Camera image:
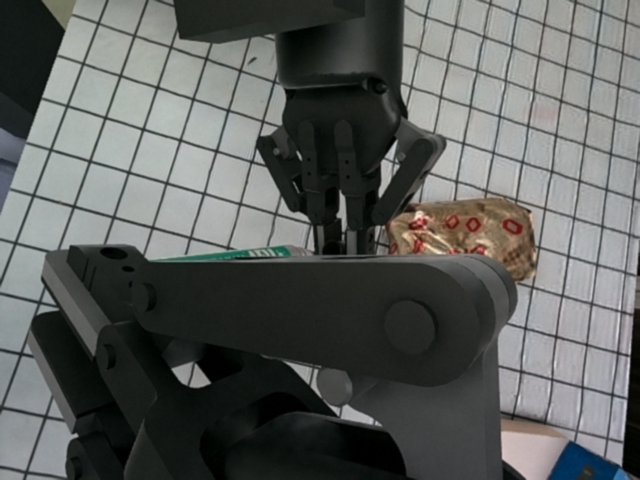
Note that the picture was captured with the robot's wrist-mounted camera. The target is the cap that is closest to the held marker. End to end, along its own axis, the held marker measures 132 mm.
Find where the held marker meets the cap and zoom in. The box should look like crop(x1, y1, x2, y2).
crop(290, 210, 390, 310)
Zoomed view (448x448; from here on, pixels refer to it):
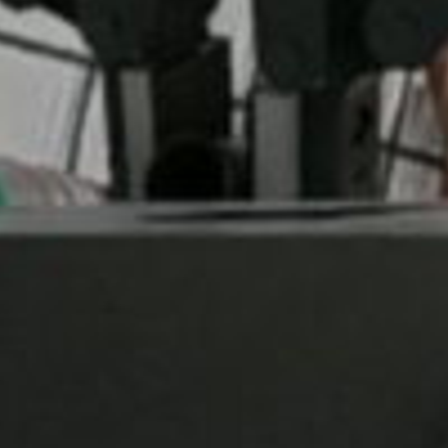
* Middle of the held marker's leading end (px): (119, 200)
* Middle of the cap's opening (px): (186, 183)
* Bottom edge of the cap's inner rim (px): (178, 225)
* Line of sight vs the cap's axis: 30 degrees
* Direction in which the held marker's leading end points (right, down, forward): [0.51, -0.05, 0.86]
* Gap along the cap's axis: 27 mm
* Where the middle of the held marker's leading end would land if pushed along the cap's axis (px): (215, 216)

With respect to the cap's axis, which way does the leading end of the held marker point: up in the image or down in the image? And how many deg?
Hard to tell from this view: somewhere between 25 degrees up and 23 degrees down. A closer look or another angle would help.

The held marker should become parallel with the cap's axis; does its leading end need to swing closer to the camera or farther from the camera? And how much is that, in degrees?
Hard to tell from this view: probably between 18 degrees closer and 29 degrees farther. A closer look or another angle would help.

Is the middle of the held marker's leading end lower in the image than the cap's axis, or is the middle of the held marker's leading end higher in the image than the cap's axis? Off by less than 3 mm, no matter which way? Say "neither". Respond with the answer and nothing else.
Lower

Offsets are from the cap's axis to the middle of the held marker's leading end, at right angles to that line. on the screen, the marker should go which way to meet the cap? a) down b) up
b

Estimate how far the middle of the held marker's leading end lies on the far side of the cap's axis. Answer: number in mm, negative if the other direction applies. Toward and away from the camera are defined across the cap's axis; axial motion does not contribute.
-6

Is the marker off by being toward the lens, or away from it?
Toward the lens, 6 mm.
